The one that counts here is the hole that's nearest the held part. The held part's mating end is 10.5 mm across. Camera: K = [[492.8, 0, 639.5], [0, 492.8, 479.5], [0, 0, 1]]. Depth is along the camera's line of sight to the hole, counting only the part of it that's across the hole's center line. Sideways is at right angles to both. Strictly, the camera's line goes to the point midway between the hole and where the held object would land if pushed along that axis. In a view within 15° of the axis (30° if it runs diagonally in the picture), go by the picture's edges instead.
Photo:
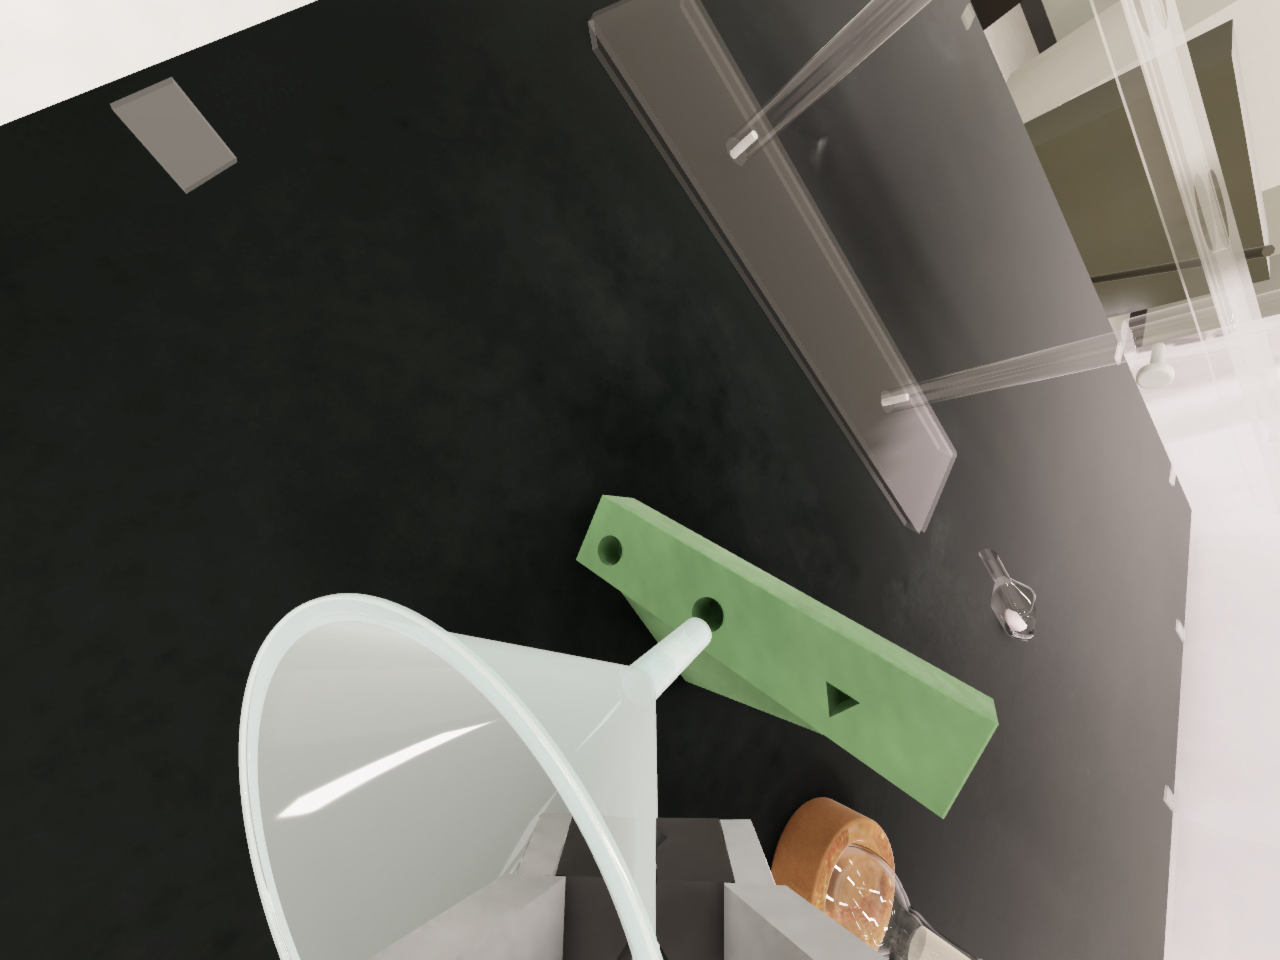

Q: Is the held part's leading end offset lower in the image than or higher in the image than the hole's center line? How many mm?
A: Lower, 4.4 mm
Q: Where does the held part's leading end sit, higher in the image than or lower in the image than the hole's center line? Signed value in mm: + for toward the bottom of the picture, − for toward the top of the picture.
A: 4.4
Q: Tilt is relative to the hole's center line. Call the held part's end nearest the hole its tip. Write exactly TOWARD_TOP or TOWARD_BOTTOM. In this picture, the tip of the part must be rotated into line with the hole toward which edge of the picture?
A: TOWARD_BOTTOM
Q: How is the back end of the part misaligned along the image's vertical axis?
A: Tilted down
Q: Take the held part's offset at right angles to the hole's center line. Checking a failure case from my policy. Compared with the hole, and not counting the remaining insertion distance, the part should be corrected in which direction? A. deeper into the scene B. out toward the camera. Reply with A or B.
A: A
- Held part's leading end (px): [697, 632]
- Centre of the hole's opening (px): [707, 614]
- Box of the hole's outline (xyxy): [691, 597, 723, 632]
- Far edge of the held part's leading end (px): [684, 636]
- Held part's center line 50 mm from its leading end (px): [616, 706]
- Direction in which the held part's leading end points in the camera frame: [0.50, -0.09, 0.86]
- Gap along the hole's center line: 14.1 mm
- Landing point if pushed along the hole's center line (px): [714, 625]
